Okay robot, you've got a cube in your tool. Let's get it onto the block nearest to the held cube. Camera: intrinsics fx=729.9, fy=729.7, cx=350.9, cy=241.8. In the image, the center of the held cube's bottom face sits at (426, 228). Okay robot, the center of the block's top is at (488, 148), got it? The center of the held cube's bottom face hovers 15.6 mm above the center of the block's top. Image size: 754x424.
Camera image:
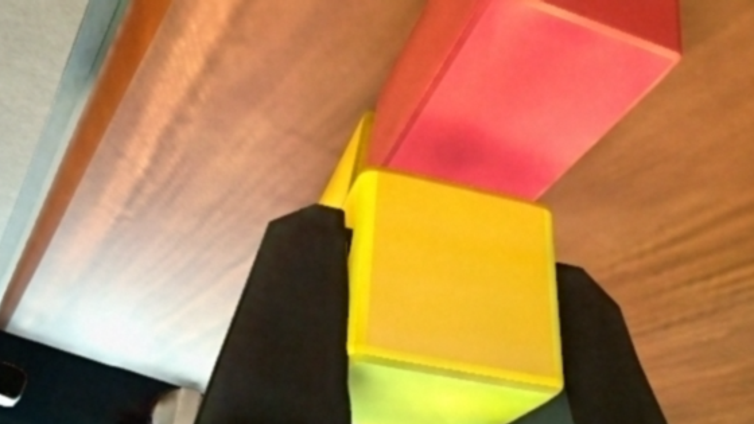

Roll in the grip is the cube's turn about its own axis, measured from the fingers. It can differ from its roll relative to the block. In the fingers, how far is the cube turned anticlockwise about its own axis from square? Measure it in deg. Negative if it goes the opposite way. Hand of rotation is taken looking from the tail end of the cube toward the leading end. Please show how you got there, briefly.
Across its leading end, its midline runs from (336, 209) to (511, 246)
Square in the fingers, that would run from (337, 208) to (510, 247)
So it's rolled about 1° anticlockwise
=> 1
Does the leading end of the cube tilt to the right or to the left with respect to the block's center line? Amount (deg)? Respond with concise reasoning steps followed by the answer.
Leading end at (426, 228)
20 mm back along its center line: (423, 345)
If it were straight, that would be at (409, 344)
The difference has a component of 14.1 px to the right
At about 6.85 px/mm, that's 14.1 / 6.85 = 2.1 mm
Its tail end leans asin(2.1 / 20) = 6° that way, so its leading end points to the left
=> 6° left
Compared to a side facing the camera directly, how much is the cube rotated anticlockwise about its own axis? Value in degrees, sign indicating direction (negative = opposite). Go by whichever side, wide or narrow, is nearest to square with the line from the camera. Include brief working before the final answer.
Across its leading end, its midline runs from (336, 209) to (511, 246)
Square to the camera, that would run from (333, 226) to (520, 230)
So it's rolled about 20° clockwise
=> -20
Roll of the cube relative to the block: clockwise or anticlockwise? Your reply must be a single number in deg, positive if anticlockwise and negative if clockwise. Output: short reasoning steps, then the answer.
Across its leading end, its midline runs from (336, 209) to (511, 246)
Matched to the block, that would run from (336, 209) to (510, 247)
So it's rolled about 1° anticlockwise
=> 1
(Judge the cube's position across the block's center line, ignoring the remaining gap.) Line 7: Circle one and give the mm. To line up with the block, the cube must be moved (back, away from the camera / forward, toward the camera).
Forward, toward the camera, 2.2 mm
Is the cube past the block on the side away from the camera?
Yes
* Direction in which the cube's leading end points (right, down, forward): [0.07, -0.86, 0.50]
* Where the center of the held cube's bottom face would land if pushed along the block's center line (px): (437, 151)
